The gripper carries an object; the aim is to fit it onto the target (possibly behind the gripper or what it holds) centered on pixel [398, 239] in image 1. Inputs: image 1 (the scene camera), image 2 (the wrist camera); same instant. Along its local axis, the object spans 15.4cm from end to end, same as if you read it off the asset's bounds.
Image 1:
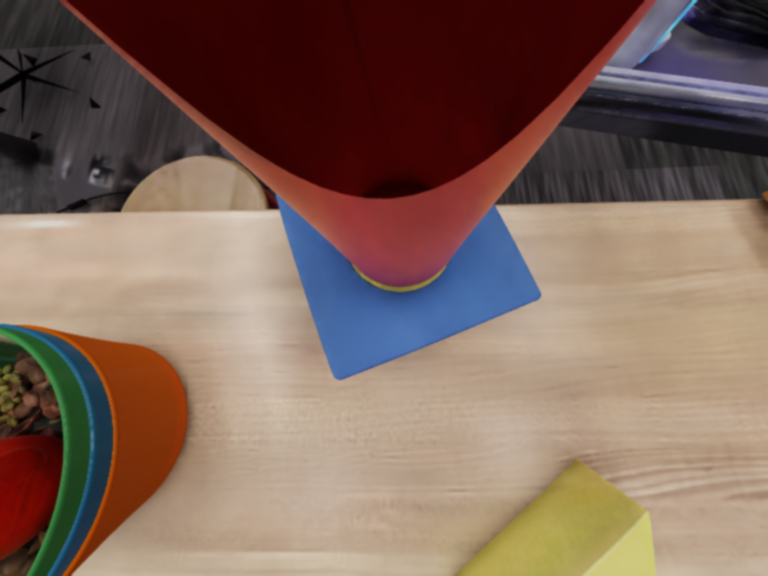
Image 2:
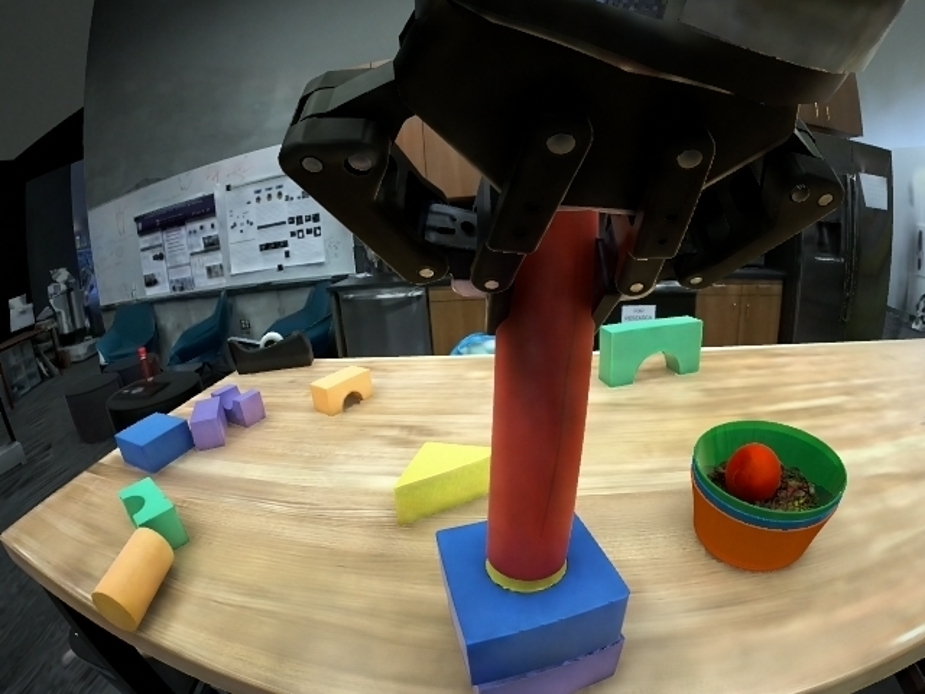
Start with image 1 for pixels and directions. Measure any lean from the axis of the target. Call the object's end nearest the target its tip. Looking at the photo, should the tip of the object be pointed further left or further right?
It should be pointed further left.
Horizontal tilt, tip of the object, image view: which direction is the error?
Right
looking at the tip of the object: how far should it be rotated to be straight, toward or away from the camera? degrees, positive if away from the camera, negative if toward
-3°
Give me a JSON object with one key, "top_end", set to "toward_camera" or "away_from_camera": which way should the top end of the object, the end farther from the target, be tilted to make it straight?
{"top_end": "away_from_camera"}
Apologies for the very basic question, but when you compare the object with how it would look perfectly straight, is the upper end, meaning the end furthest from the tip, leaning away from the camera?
No
